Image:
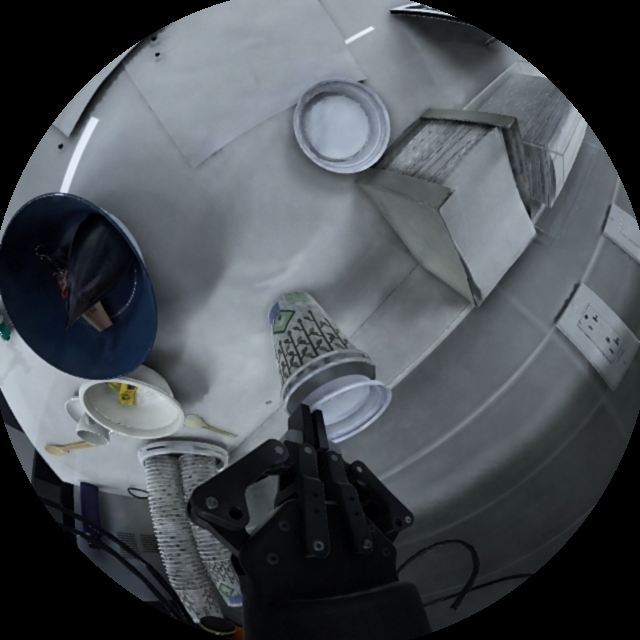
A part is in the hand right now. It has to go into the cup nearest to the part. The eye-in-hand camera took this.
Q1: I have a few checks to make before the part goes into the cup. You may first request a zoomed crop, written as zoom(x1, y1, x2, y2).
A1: zoom(240, 310, 390, 460)
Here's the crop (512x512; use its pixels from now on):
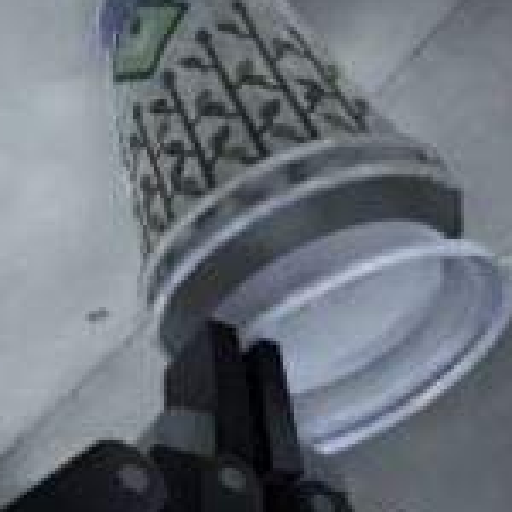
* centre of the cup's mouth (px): (317, 287)
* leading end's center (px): (326, 316)
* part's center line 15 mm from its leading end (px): (351, 361)
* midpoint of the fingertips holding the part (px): (219, 358)
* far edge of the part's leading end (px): (351, 365)
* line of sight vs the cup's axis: 64°
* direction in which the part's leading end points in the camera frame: [-0.38, -0.56, 0.73]
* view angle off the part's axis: 63°
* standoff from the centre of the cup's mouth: 5.4 mm
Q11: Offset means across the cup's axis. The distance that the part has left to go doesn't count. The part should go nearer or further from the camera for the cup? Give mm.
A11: Nearer, 6.8 mm.
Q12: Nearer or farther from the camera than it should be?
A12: farther
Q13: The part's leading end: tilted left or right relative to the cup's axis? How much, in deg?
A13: 2° left
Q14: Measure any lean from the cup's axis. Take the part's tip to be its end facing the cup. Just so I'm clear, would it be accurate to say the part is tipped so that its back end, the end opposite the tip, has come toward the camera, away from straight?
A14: Yes
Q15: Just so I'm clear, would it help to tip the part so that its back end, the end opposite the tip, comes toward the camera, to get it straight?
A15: No
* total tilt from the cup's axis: 4°
